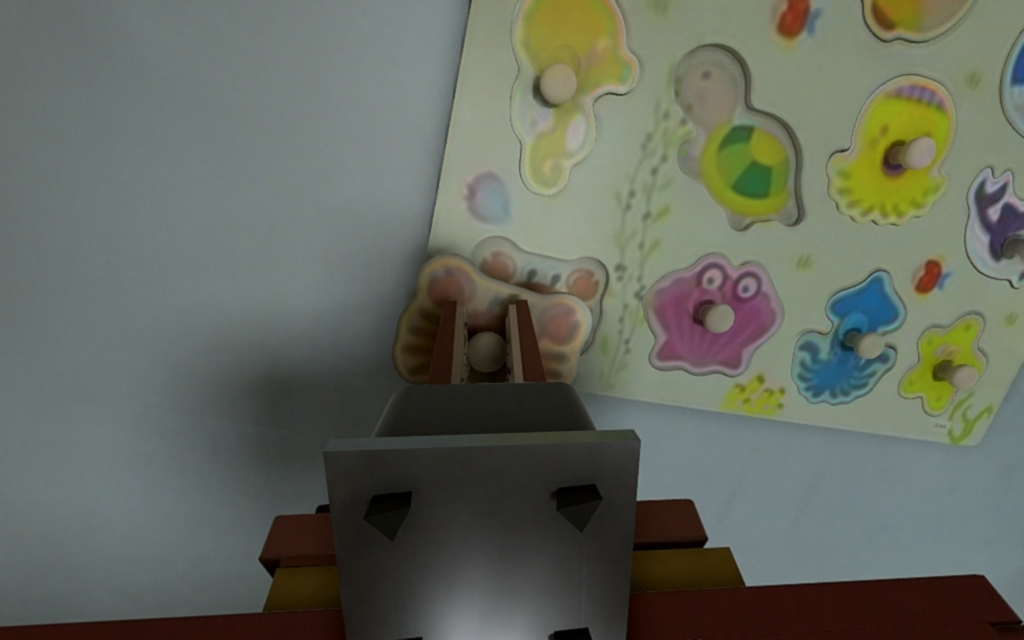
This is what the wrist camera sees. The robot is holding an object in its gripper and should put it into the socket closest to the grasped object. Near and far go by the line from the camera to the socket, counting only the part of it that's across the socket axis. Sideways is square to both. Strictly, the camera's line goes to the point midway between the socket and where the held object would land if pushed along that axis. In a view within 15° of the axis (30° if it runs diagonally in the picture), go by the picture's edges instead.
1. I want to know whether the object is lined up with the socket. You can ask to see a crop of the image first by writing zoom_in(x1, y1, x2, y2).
zoom_in(180, 120, 680, 620)
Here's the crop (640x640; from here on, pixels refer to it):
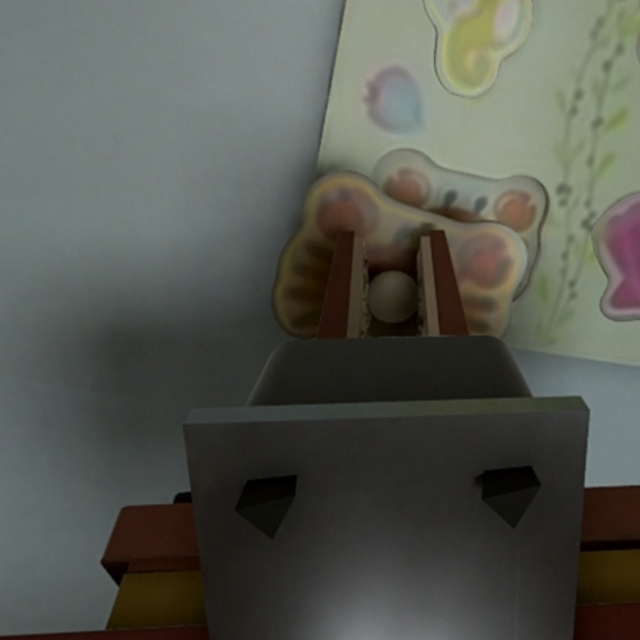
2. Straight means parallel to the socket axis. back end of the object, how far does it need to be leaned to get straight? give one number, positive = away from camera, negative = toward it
+4°
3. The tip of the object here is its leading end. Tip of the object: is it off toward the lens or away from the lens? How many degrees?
Away from the lens, 4°
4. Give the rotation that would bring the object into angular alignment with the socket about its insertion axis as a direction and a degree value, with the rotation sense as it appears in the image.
anticlockwise 6 deg
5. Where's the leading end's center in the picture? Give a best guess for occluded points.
[400, 278]
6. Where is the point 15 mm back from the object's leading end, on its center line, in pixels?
[401, 297]
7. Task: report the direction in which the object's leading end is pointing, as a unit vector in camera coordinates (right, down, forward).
[-0.06, -0.24, 0.97]
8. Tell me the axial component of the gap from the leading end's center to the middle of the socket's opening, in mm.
31.0 mm
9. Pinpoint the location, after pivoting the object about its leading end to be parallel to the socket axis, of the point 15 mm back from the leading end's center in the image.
[407, 299]
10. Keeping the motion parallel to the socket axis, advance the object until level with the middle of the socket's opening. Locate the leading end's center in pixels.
[389, 247]
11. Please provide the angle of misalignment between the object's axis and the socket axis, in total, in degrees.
6 degrees
